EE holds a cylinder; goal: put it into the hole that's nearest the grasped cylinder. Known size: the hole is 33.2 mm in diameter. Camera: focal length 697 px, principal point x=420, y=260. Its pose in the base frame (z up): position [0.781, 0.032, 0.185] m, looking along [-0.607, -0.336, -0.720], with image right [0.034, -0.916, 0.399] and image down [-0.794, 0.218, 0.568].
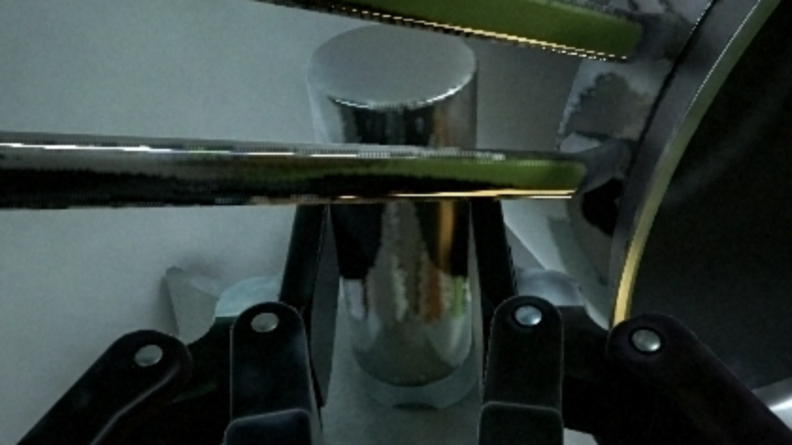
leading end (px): x=410, y=338
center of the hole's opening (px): x=416, y=362
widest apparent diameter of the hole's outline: 124 px
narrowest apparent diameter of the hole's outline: 90 px
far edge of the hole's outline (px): x=418, y=320
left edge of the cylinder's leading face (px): x=351, y=338
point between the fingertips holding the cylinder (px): x=402, y=211
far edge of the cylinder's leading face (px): x=412, y=294
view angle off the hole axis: 44 degrees
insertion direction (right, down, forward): [-0.03, 0.79, 0.61]
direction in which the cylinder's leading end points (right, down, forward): [0.03, 0.71, 0.70]
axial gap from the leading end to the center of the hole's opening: 5 mm
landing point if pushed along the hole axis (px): x=410, y=352
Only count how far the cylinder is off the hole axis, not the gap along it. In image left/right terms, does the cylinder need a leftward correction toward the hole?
No
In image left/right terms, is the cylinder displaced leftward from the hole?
Yes
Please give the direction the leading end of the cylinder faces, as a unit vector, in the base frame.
[-0.99, -0.11, -0.08]
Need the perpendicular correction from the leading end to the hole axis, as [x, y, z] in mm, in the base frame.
[0.0, -0.1, 4.3]
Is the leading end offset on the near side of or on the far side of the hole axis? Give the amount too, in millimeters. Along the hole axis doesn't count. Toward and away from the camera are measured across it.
4 mm to the far side
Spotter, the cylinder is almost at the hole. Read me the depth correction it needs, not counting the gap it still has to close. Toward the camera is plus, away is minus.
+4 mm
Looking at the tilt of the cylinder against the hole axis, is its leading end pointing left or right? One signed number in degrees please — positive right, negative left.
+4
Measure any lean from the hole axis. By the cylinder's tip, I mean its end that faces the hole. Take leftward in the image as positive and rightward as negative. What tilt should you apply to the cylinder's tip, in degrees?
4°
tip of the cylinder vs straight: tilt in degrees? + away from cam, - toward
+7°
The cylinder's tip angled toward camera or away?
away
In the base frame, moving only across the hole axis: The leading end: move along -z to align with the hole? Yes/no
no
